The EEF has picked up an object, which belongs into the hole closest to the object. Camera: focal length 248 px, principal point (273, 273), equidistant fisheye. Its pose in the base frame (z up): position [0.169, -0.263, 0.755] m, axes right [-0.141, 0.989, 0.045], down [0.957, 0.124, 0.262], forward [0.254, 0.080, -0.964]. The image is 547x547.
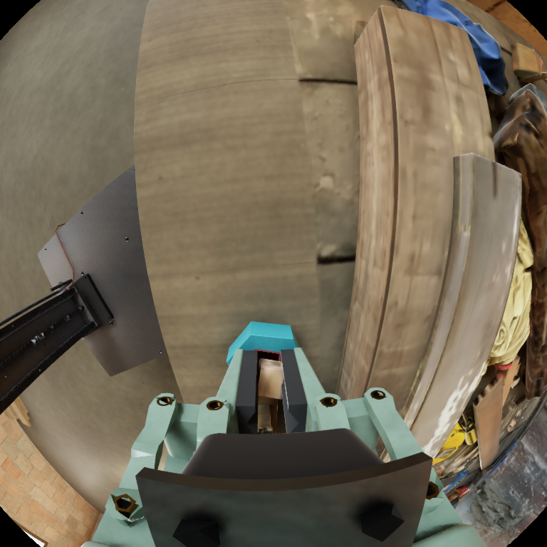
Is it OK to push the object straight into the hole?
No. Swing the object's back end 12.3 degrees farther from the camera, pivoting on its leading end. Shift the object 1.6 mm left and 4.1 mm closer to the camera. Then guide it straight in.
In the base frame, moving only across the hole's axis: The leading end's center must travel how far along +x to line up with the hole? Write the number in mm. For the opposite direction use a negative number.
-3.7
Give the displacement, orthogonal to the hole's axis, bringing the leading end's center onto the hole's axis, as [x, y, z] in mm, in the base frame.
[-3.7, -2.3, 0.0]
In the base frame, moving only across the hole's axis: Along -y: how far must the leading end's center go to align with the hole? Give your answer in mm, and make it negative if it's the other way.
2.3
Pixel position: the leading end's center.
(270, 374)
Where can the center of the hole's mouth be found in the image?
(267, 366)
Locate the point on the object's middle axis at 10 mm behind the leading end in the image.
(270, 381)
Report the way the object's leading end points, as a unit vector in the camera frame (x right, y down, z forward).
[-0.04, -0.05, 1.00]
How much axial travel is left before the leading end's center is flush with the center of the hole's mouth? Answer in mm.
2.5 mm
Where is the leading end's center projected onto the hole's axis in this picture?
(267, 369)
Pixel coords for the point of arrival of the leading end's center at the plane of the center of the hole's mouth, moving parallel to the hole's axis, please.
(270, 371)
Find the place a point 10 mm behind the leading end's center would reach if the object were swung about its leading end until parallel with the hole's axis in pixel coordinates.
(270, 384)
